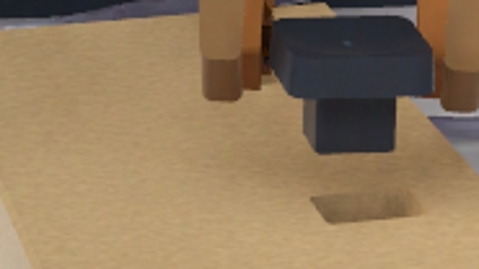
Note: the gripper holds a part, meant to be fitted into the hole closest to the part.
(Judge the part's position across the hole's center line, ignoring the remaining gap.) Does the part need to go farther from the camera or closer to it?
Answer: Farther from the camera, by 1.7 mm.
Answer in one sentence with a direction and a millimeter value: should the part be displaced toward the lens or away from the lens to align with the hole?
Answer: It should be displaced 1.7 mm away from the lens.
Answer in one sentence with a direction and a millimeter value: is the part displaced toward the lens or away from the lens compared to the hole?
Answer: It is displaced 1.7 mm toward the lens.
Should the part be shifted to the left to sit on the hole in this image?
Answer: No
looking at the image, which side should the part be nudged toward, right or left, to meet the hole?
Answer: right
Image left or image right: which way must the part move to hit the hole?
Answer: Image right
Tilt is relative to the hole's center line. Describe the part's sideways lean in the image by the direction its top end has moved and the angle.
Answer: Right, 3.7°
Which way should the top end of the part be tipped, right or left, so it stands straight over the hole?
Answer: It should be tipped left.
